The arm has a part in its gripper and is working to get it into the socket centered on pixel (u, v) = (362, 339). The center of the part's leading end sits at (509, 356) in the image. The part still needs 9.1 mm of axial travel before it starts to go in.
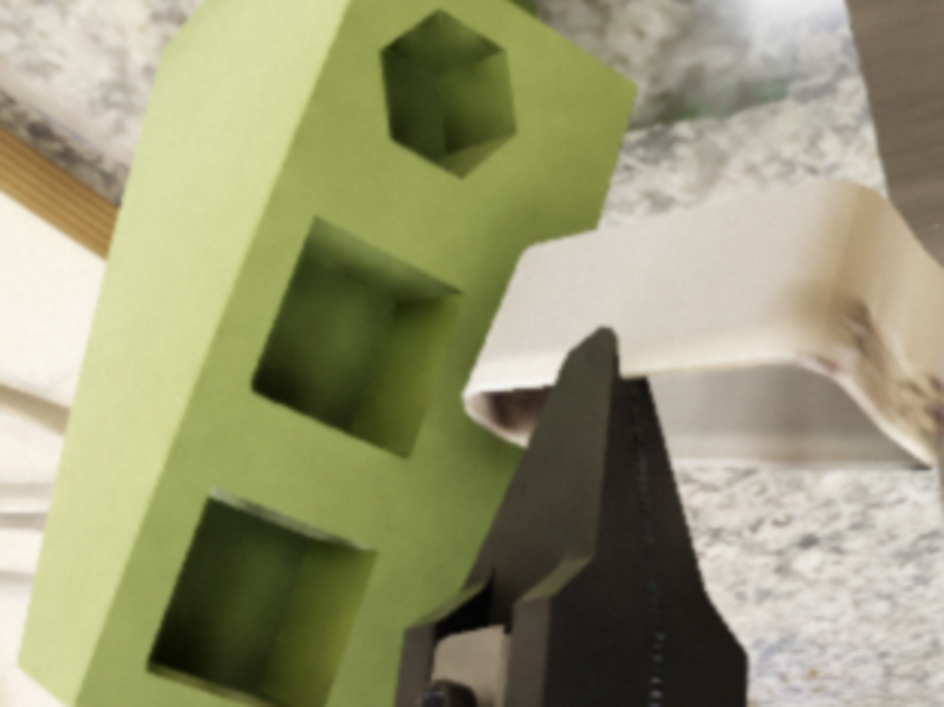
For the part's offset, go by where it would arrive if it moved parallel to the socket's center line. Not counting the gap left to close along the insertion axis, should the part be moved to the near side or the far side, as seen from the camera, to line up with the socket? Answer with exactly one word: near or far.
near
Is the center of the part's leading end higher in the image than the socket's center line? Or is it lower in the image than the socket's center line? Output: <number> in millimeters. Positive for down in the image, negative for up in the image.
3.3
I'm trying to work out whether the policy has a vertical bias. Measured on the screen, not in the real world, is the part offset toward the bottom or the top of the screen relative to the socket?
Bottom
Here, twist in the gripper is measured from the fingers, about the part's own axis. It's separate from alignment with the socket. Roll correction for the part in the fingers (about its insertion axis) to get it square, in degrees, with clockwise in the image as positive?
-7°
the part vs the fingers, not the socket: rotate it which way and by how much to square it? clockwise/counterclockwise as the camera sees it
counterclockwise, 7°
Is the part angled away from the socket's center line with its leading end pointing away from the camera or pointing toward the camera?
Toward
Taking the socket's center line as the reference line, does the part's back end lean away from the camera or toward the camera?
Away
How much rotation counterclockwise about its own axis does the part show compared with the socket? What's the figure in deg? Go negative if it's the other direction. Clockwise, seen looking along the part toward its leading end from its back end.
-7
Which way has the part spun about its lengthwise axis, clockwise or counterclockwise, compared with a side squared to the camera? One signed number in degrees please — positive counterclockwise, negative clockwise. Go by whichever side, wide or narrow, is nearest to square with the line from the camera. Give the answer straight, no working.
-32
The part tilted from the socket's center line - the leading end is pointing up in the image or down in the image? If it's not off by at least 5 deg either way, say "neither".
neither
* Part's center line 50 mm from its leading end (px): (851, 330)
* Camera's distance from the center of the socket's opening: 16.3 cm
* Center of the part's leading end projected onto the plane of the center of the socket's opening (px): (469, 359)
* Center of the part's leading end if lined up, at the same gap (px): (399, 337)
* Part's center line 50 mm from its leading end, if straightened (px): (813, 331)
